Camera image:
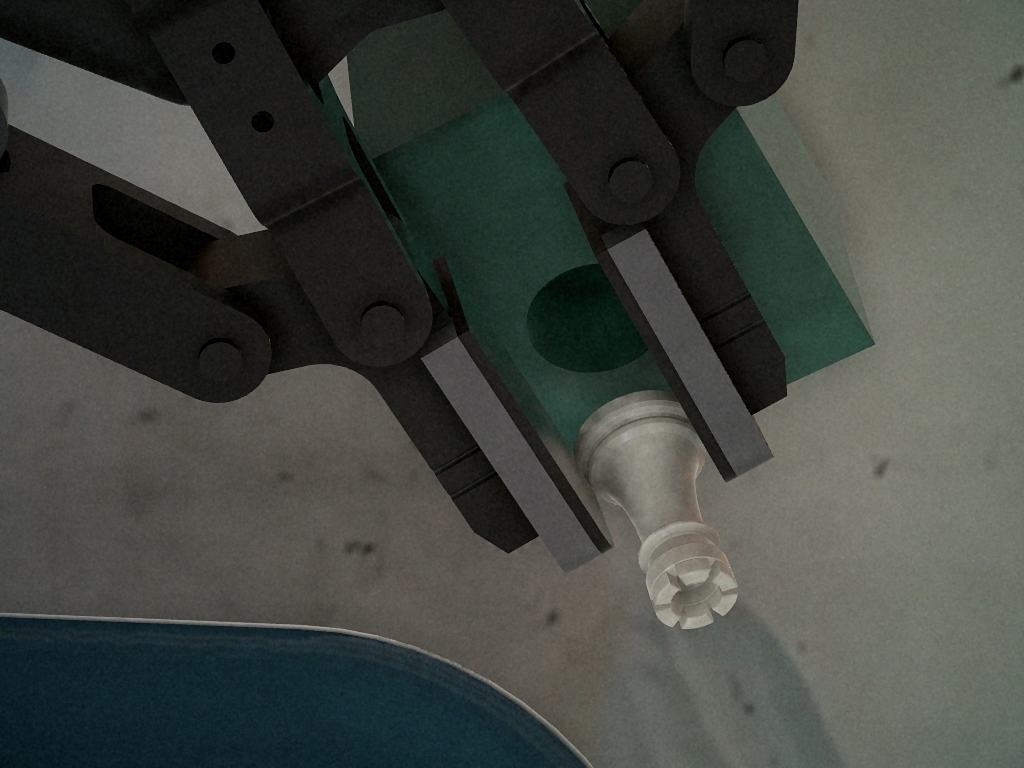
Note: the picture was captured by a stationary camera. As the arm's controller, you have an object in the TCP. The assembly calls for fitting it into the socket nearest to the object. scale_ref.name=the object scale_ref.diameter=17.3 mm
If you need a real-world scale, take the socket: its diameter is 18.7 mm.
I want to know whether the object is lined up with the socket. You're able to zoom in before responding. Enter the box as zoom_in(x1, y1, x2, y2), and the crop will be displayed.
zoom_in(380, 180, 860, 660)
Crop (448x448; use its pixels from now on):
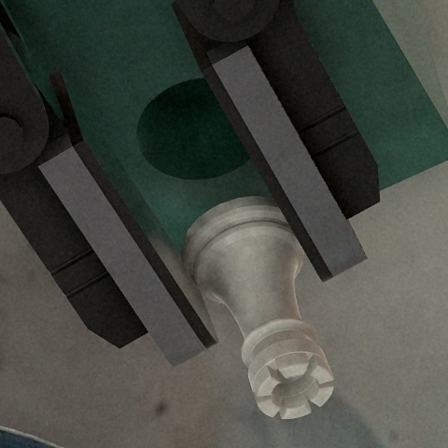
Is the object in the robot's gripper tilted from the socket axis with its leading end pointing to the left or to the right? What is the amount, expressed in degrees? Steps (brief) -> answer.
Leading end at [240, 238]
20 mm back along its center line: [278, 343]
If it were straight, that would be at [261, 339]
The difference has a component of 15.9 px to the right
At about 7.62 px/mm, that's 15.9 / 7.62 = 2.1 mm
Its rear end leans asin(2.1 / 20) = 6° that way, so its leading end points to the left
So: 6° left
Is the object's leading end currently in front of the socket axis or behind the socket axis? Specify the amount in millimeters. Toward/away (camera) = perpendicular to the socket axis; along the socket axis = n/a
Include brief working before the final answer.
Leading end at [240, 238], socket at [201, 129]
Gap along the axis ≈ 22.2 mm
Pushed straight in, it lands at [219, 136]
Its miss has a component of 10.1 px away from the viewer
Scale that way ≈ 5.36 px/mm
Offset = 10.1 / 5.36 = 1.9 mm
So: 1.9 mm behind
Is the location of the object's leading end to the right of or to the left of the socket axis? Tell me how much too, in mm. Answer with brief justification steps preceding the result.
Leading end at [240, 238], socket at [201, 129]
Gap along the axis ≈ 22.2 mm
Pushed straight in, it lands at [219, 136]
Its miss has a component of 16.1 px to the right
Scale that way ≈ 7.01 px/mm
Offset = 16.1 / 7.01 = 2.3 mm
So: 2.3 mm right
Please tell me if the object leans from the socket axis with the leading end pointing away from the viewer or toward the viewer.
toward
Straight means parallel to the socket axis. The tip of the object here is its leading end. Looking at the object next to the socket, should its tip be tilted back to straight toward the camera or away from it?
Its tip should be tilted back away from the camera.
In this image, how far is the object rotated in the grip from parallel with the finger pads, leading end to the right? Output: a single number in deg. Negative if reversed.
4
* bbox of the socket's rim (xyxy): [136, 78, 266, 179]
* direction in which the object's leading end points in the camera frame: [-0.22, -0.68, 0.70]
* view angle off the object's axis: 47°
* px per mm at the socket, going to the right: 7.0
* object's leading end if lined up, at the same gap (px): [222, 232]
